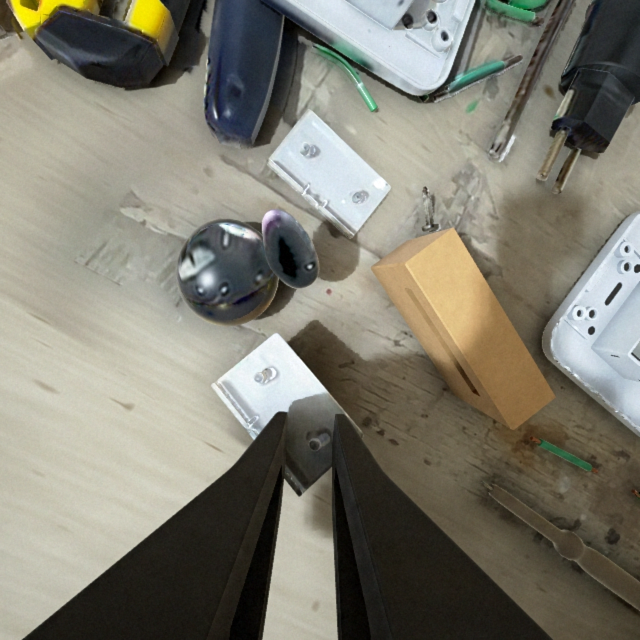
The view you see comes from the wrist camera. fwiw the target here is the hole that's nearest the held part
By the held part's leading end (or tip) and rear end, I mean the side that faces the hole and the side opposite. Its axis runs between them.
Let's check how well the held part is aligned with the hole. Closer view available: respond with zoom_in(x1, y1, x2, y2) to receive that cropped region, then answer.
zoom_in(150, 70, 540, 460)
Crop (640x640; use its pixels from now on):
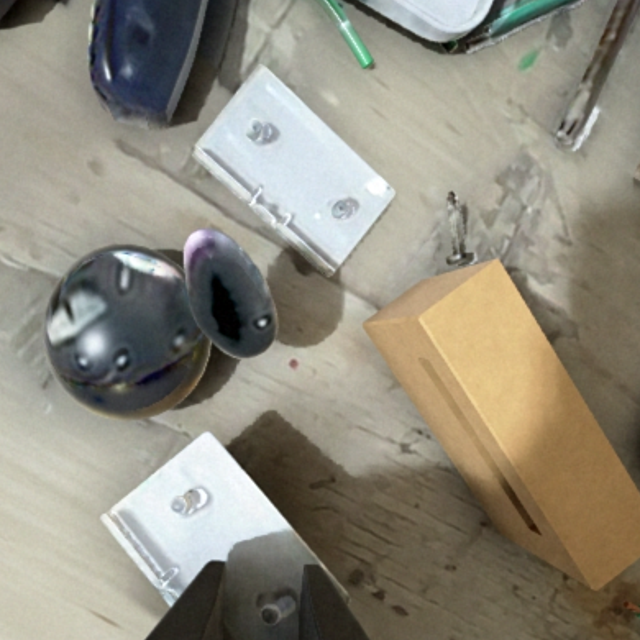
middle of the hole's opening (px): (481, 448)
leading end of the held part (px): (279, 512)
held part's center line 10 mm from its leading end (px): (240, 546)
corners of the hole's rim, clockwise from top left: (417, 358), (427, 358), (544, 537), (529, 529)
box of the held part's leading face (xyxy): [210, 431, 351, 597]
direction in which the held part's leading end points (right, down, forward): [0.76, -0.63, 0.17]
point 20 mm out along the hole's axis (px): (406, 505)
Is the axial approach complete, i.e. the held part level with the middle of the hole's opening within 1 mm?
no
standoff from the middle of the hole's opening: 42 mm
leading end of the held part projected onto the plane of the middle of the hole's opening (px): (449, 386)
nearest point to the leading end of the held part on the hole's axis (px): (322, 568)
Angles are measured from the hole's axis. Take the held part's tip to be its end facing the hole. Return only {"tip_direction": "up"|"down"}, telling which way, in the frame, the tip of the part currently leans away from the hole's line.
{"tip_direction": "up"}
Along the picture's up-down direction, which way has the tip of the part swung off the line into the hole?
Upward
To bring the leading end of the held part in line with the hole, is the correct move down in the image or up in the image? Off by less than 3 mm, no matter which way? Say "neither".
down
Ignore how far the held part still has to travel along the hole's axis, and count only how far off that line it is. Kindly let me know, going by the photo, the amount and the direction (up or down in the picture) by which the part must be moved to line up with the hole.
Down, 14 mm
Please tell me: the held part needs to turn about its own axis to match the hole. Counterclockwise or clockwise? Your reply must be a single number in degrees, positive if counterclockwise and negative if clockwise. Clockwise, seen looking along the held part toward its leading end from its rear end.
-19
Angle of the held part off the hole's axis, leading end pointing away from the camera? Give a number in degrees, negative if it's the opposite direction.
6
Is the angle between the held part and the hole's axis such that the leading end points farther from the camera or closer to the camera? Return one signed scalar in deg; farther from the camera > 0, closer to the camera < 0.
6
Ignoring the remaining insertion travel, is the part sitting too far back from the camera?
No.
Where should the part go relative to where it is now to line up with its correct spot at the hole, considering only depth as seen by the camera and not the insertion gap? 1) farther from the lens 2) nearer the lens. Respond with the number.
1
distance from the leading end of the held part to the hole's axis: 17 mm
